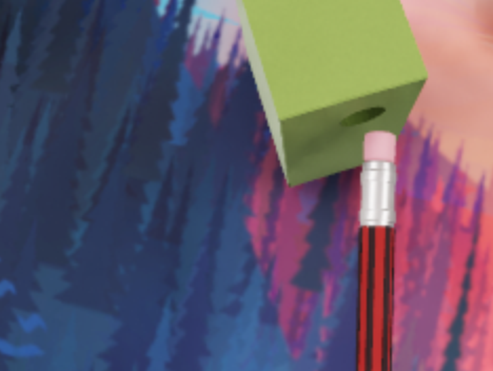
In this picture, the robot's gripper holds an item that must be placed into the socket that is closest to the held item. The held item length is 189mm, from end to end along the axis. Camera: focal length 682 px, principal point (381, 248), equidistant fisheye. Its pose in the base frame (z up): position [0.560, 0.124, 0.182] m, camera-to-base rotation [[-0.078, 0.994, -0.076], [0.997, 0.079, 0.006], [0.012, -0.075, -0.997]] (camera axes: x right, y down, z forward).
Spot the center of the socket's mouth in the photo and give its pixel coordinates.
(362, 116)
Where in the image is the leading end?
(379, 134)
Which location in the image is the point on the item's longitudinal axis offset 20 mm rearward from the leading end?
(377, 219)
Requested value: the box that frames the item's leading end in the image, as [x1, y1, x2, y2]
[364, 130, 395, 137]
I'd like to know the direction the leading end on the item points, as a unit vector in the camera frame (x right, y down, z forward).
[0.03, -1.00, 0.07]
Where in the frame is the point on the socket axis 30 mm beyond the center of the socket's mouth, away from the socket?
(402, 232)
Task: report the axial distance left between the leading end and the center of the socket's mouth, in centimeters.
0.69 cm
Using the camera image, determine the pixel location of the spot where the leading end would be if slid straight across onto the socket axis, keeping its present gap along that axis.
(371, 142)
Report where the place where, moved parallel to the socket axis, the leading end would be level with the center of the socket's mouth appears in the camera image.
(370, 107)
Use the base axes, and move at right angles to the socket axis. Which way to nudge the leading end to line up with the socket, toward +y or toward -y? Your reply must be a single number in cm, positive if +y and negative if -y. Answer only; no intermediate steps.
-0.19
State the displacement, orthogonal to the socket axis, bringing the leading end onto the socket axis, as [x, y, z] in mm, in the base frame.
[0.8, -1.9, -5.9]
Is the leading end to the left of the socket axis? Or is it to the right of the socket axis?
Right
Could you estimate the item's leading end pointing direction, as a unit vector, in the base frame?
[-1.00, -0.05, 0.01]
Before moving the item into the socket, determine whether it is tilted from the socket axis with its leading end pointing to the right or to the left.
Right
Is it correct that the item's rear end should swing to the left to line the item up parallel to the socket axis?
No
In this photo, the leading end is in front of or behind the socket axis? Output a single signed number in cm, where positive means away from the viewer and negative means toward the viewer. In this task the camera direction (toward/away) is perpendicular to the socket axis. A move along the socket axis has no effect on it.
-0.58
